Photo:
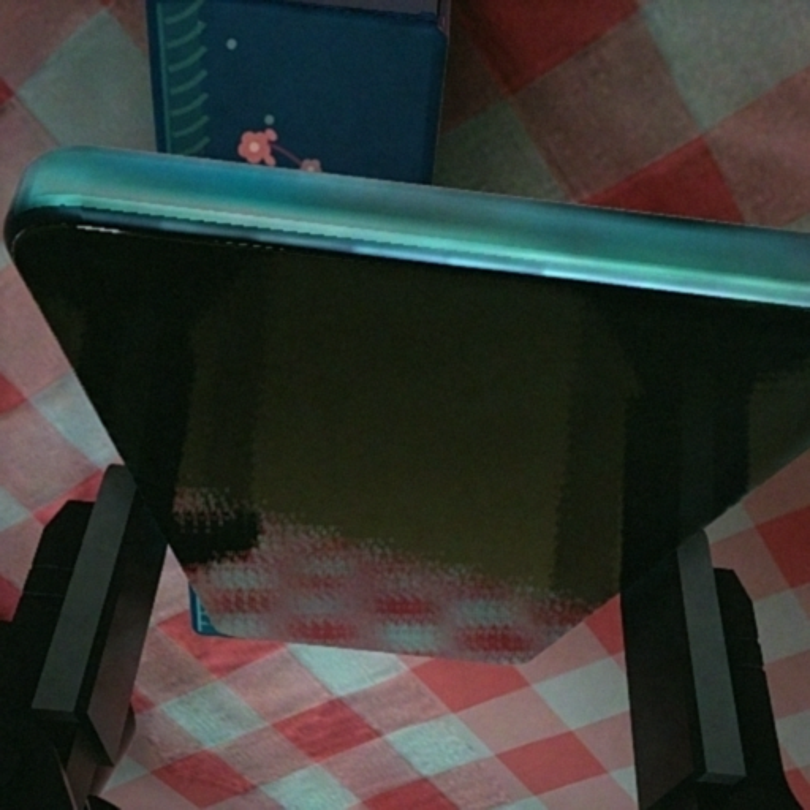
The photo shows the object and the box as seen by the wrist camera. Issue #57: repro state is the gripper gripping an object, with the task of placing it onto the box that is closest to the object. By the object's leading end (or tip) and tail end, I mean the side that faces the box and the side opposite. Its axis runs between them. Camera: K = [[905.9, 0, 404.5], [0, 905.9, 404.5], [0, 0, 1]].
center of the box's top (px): (289, 401)
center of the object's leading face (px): (403, 513)
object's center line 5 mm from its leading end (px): (401, 544)
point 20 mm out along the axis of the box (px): (274, 459)
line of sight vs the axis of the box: 36 degrees
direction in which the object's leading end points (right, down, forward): [0.08, -0.90, 0.43]
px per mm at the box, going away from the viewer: 3.8
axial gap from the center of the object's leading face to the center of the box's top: 51.8 mm
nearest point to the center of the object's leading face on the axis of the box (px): (244, 578)
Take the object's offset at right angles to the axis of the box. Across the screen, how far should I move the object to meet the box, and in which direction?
23.7 mm to the left
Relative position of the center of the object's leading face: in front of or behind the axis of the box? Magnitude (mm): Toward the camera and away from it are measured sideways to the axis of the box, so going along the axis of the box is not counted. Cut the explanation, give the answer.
20.3 mm in front
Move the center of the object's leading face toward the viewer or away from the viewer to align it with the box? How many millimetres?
20.3 mm away
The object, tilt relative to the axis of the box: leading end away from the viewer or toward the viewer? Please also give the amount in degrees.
29 degrees toward
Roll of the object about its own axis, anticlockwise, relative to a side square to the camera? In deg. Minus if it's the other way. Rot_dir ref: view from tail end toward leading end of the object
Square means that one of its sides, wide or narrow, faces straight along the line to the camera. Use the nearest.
-4
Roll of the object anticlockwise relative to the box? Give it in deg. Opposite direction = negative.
-2
